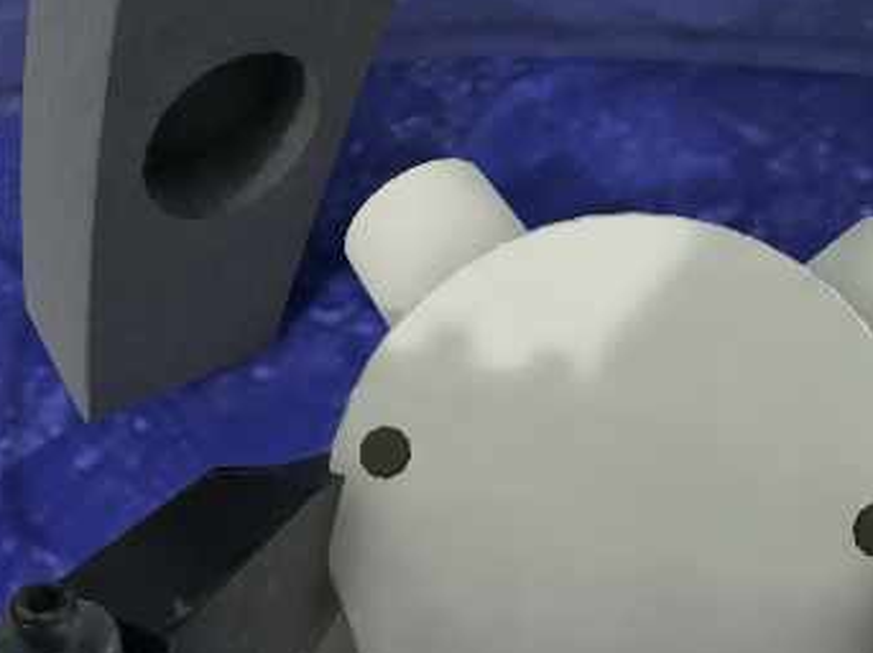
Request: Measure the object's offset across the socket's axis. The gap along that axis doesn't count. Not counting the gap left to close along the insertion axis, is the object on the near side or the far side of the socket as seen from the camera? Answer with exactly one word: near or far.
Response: far
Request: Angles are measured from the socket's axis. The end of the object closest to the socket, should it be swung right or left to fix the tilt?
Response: It should be swung left.
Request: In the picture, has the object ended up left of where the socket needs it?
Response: No
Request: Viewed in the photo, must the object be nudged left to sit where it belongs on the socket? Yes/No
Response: Yes
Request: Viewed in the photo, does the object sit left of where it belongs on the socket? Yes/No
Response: No
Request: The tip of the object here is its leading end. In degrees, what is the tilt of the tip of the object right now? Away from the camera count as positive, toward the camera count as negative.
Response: +4°
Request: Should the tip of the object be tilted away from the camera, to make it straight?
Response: No
